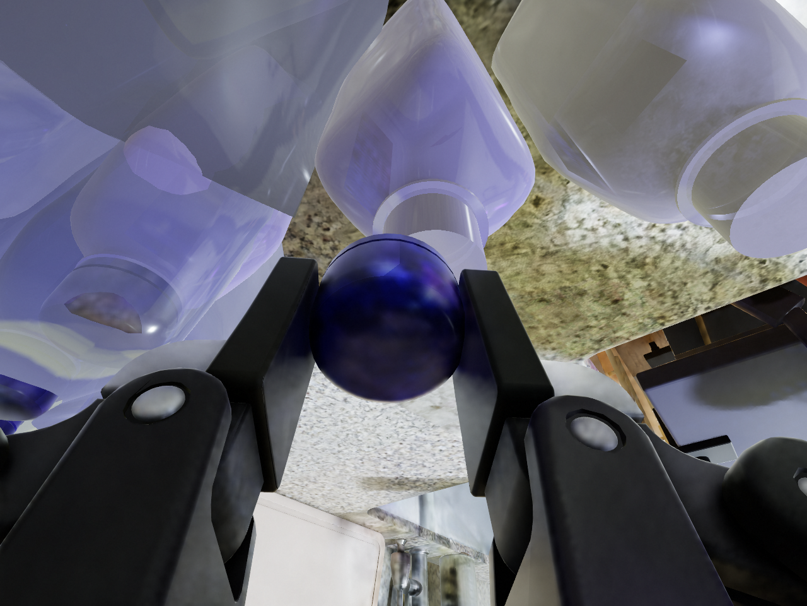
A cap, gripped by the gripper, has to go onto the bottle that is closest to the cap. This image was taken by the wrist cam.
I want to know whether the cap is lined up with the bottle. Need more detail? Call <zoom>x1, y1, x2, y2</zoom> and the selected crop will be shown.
<zoom>170, 150, 500, 480</zoom>
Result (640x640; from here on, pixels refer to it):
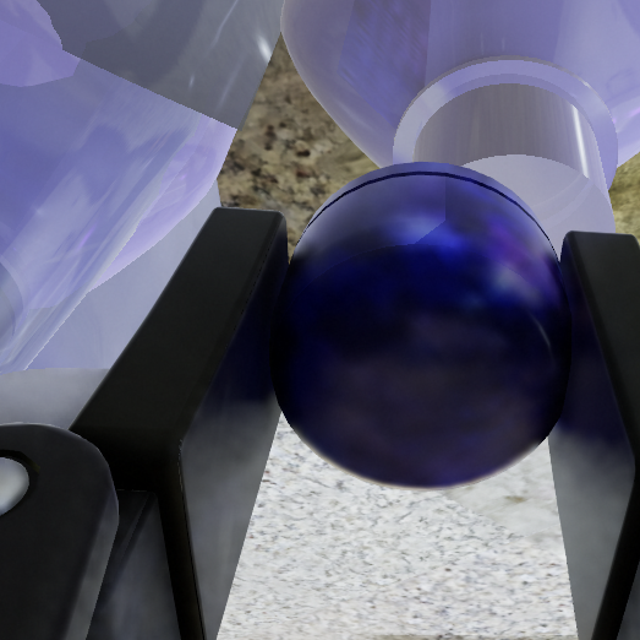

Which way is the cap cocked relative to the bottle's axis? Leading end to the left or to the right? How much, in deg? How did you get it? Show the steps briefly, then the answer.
Leading end at (426, 288)
10 mm back along its center line: (423, 334)
If it were straight, that would be at (422, 353)
The difference has a component of 2.4 px to the right
At about 9.5 px/mm, that's 2.4 / 9.5 = 0.3 mm
Its back end leans asin(0.3 / 10) = 2° that way, so its leading end points to the left
=> left, 2 degrees

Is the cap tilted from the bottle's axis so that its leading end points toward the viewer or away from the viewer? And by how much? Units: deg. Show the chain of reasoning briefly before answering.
Leading end at (426, 288)
10 mm back along its center line: (423, 334)
If it were straight, that would be at (422, 353)
The difference has a component of 16.6 px toward the viewer
At about 6.42 px/mm, that's 16.6 / 6.42 = 2.6 mm
Its back end leans asin(2.6 / 10) = 15° that way, so its leading end points away from the viewer
=> away, 15 degrees

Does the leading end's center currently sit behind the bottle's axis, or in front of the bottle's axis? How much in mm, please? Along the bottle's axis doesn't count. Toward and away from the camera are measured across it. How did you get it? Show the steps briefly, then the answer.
Leading end at (426, 288), bottle at (510, 243)
Gap along the axis ≈ 8.9 mm
Pushed straight on, it lands at (429, 239)
Its miss has a component of 4.5 px toward the viewer
Scale that way ≈ 6.19 px/mm
Offset = 4.5 / 6.19 = 0.7 mm
=> in front, 0.7 mm

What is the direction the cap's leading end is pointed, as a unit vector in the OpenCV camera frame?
[-0.01, -0.49, 0.87]
